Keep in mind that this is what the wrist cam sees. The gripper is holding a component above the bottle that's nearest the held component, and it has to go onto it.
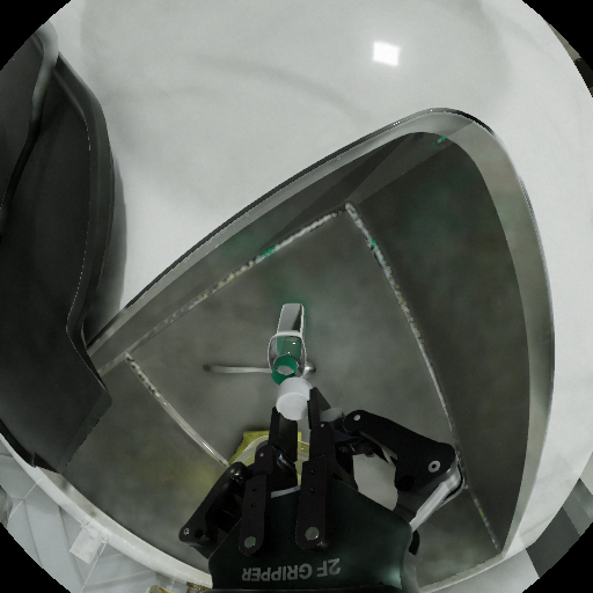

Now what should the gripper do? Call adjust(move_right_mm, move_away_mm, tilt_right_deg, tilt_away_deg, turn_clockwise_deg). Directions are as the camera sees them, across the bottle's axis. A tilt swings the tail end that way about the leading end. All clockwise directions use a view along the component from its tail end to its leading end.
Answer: adjust(-10.2, 8.0, 0, 1, 0)
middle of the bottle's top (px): [283, 375]
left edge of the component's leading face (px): [278, 388]
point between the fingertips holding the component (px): [301, 405]
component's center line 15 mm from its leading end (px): [294, 404]
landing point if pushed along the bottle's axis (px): [297, 369]
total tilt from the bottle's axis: 1 deg
